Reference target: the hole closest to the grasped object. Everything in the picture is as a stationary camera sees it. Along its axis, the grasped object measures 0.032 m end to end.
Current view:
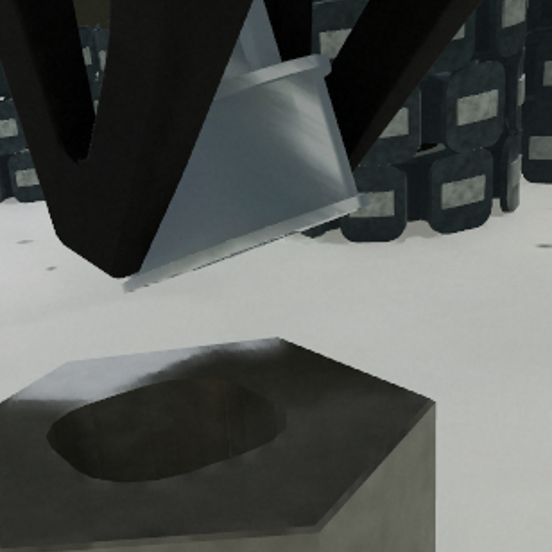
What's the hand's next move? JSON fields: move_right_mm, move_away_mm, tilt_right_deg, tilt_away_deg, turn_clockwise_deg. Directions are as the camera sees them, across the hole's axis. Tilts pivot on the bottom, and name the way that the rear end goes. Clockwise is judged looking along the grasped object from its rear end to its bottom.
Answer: {"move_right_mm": -13.8, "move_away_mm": 1.6, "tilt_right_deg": 12, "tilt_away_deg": -16, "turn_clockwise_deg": 0}
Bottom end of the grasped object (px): (242, 252)
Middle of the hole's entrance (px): (162, 425)
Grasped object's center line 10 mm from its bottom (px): (220, 181)
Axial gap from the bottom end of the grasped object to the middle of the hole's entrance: 24.8 mm
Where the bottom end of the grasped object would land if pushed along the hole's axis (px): (256, 418)
